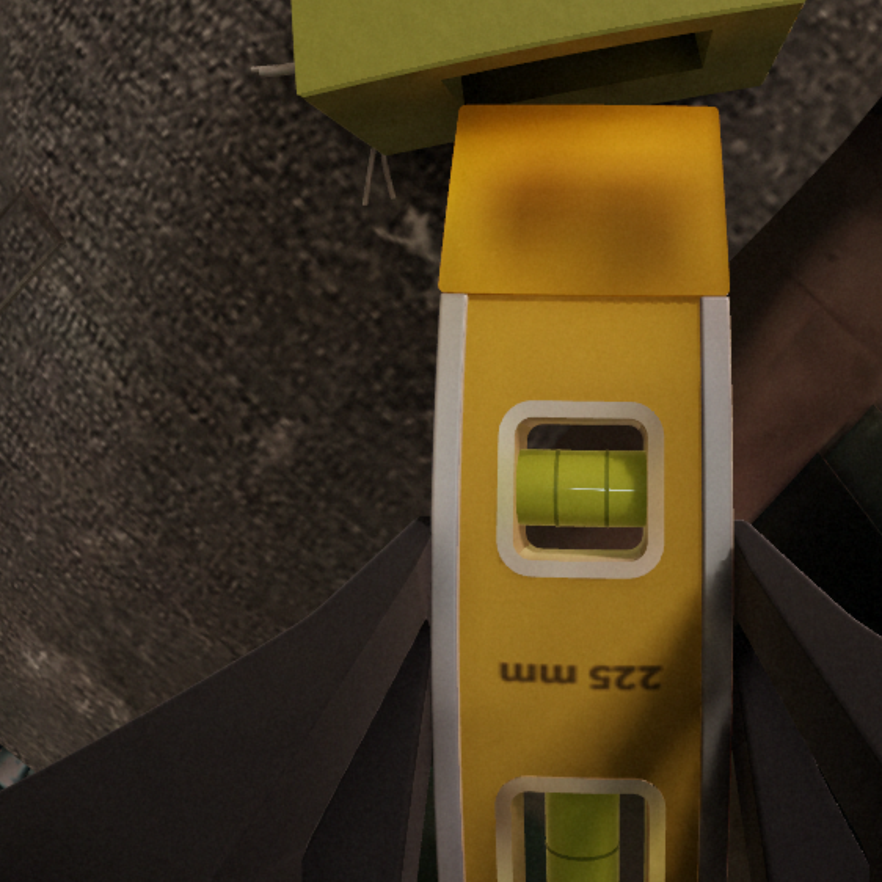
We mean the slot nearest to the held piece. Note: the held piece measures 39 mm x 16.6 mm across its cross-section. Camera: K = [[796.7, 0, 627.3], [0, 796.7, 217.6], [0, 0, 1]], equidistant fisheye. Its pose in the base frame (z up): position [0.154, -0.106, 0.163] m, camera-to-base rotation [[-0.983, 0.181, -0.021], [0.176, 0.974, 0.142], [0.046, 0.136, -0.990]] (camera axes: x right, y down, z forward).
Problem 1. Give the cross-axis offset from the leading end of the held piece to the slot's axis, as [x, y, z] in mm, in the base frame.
[0.2, 0.0, -0.1]
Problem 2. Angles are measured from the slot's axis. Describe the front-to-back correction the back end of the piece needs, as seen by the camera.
Leaning away from the camera
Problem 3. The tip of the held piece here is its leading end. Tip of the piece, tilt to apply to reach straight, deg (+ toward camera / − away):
11°
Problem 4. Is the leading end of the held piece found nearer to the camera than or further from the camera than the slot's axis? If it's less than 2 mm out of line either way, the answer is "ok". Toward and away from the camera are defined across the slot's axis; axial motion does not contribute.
ok
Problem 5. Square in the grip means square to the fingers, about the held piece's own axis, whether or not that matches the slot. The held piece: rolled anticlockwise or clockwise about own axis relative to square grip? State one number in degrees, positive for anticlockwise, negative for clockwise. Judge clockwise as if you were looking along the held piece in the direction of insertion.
2
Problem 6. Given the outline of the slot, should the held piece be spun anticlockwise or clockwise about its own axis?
anticlockwise
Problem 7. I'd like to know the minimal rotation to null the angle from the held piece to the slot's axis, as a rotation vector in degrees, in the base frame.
[-11, -3, 10]
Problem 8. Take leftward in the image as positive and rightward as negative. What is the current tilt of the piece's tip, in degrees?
-11°
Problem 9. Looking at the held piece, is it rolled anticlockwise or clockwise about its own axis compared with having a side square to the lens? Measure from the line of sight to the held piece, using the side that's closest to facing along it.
anticlockwise
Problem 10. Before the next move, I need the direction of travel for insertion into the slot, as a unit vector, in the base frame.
[0.00, -0.96, -0.27]
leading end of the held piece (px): (589, 115)
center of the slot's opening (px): (580, 72)
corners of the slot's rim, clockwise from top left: (440, 80), (712, 29), (702, 68), (465, 112)
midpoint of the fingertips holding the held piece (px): (582, 553)
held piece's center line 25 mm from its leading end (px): (585, 273)
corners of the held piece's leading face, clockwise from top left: (459, 103), (718, 105), (712, 128), (468, 126)
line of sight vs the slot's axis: 72°
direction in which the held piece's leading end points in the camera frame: [0.00, -0.95, 0.31]
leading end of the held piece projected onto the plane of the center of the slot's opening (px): (581, 72)
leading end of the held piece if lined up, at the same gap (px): (588, 115)
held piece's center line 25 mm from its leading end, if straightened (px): (618, 275)
